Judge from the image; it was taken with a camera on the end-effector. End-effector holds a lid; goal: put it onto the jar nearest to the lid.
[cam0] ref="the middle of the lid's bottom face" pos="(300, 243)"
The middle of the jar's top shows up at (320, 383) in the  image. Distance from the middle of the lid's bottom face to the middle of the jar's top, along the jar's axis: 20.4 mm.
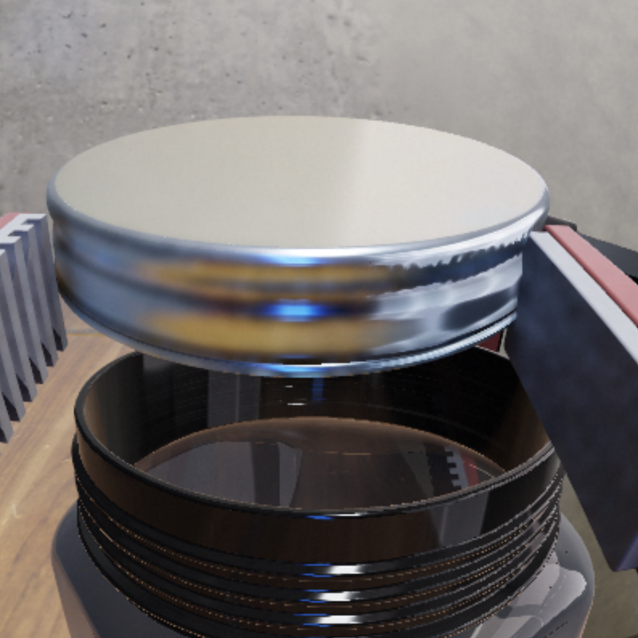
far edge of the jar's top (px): (318, 324)
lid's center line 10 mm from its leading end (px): (301, 189)
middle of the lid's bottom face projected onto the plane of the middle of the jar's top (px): (299, 355)
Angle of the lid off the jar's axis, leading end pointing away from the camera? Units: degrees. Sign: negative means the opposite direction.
15.9
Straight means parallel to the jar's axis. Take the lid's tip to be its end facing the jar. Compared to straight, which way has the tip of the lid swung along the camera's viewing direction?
Away from the camera
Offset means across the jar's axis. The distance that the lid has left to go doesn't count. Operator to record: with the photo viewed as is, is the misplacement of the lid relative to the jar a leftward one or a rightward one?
Leftward
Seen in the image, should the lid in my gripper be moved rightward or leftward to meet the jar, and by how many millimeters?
Rightward, 3.7 mm
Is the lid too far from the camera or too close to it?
Too far from the camera, by 14.6 mm.
